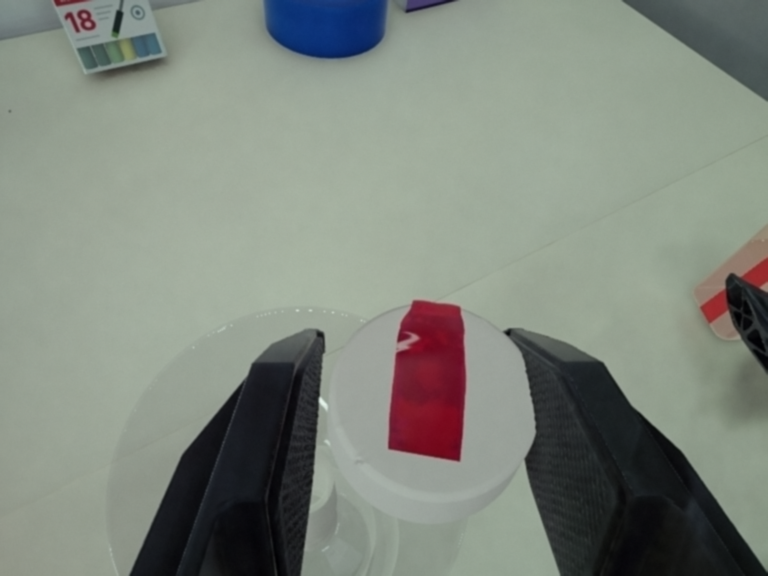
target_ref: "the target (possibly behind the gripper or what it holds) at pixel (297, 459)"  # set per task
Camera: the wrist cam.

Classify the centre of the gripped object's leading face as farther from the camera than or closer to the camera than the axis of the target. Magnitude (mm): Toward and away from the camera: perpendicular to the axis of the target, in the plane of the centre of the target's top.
12.9 mm farther
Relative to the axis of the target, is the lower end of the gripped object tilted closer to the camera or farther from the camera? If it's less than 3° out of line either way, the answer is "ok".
ok
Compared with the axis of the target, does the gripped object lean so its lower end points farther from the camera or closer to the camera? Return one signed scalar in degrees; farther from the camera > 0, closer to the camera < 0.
-1
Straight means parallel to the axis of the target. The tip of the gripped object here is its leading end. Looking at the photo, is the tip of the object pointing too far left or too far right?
It's pointing too far right.
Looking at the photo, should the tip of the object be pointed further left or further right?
It should be pointed further left.
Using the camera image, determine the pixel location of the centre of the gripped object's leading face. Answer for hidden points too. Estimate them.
[426, 416]
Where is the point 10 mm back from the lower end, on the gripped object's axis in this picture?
[431, 398]
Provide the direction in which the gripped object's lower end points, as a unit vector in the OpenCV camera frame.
[-0.03, 0.56, 0.83]
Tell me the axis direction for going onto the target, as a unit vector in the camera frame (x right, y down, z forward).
[-0.09, 0.54, 0.84]
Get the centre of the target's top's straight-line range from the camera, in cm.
10.4 cm
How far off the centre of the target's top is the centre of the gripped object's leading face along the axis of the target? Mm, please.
Unclear when looking along the axis: about 0 to 9 mm. A side view would settle it.
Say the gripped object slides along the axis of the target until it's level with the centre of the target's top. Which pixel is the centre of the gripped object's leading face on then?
[424, 420]
